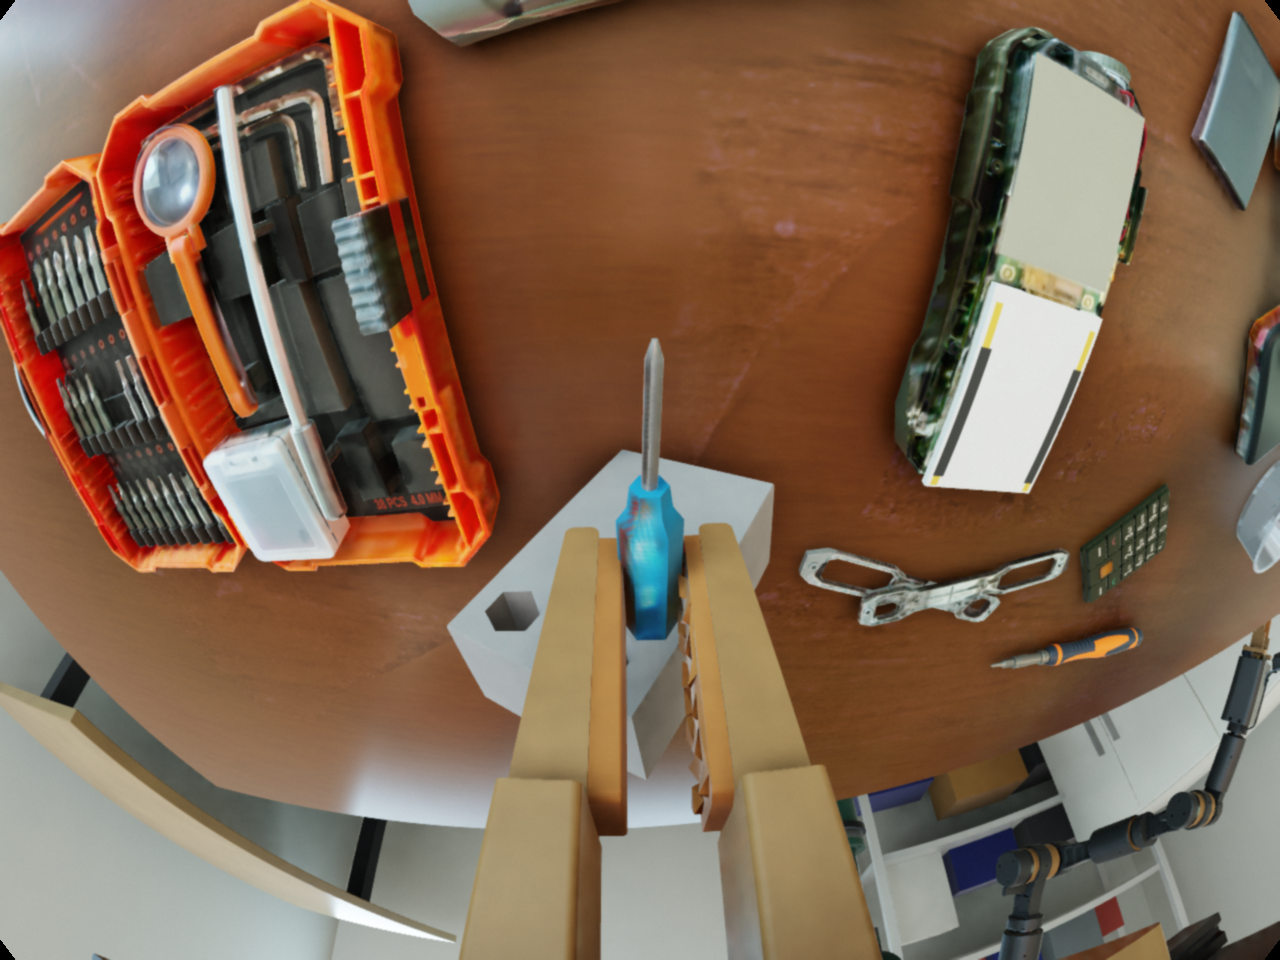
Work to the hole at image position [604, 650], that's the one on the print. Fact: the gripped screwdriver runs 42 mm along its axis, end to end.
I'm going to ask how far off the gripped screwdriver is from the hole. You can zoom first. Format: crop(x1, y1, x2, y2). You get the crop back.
crop(400, 330, 880, 810)
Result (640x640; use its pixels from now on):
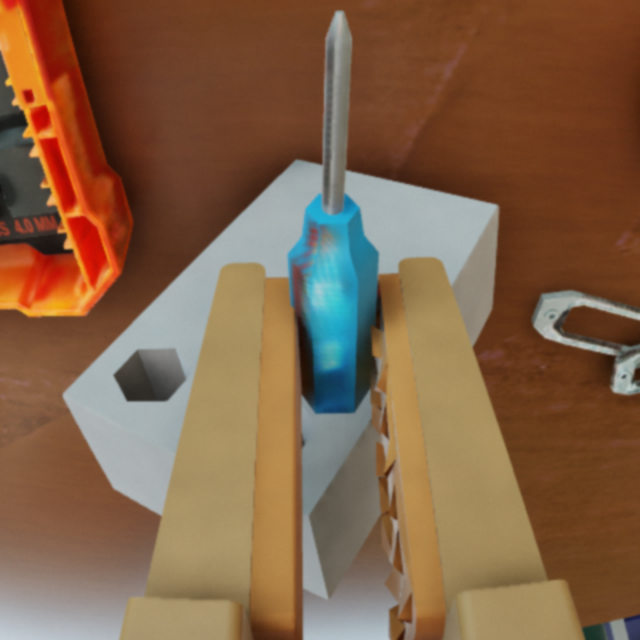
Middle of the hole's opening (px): (272, 427)
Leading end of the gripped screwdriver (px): (334, 391)
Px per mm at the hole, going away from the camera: 5.9
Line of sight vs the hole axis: 38°
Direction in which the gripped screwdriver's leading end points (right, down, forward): [0.02, 0.78, 0.63]
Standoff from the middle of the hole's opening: 18 mm
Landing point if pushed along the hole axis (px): (347, 483)
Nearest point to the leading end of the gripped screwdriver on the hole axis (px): (249, 332)
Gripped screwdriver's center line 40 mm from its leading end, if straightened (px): (285, 25)
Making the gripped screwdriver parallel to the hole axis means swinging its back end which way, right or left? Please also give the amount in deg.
Left, 4°
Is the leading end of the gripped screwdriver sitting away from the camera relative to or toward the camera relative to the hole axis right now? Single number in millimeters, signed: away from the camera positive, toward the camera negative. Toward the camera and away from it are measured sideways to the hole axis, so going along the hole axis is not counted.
-11
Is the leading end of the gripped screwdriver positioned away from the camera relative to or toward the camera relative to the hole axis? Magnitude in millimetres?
Toward, 11 mm
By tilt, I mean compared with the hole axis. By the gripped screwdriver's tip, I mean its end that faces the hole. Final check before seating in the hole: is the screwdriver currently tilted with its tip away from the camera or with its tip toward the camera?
It is tilted with its tip 4° away from the camera.
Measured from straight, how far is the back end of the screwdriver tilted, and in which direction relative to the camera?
4°, toward the camera
